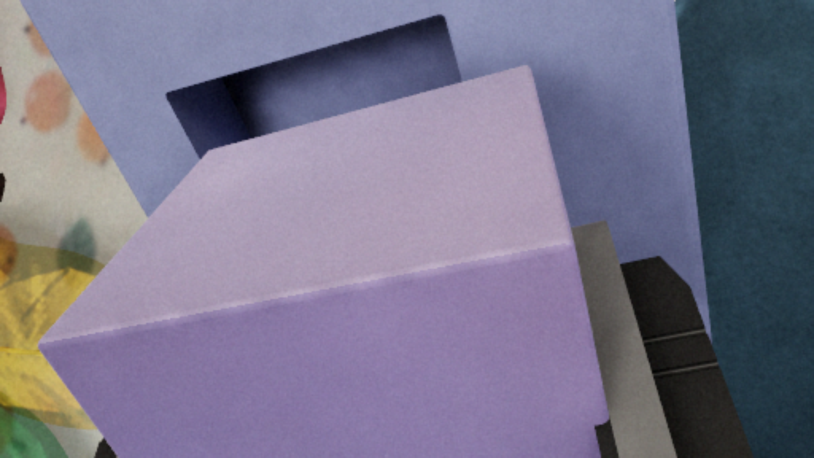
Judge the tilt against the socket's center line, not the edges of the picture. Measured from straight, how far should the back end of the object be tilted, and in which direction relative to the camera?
3°, away from the camera
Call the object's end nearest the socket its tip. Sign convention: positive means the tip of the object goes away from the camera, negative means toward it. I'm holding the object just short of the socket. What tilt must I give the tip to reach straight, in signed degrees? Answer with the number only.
-3
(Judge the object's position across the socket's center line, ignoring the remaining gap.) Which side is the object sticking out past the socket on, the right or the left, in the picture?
right
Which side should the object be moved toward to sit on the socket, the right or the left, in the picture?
left
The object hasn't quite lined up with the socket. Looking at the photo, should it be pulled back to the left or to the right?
It should be pulled back to the left.
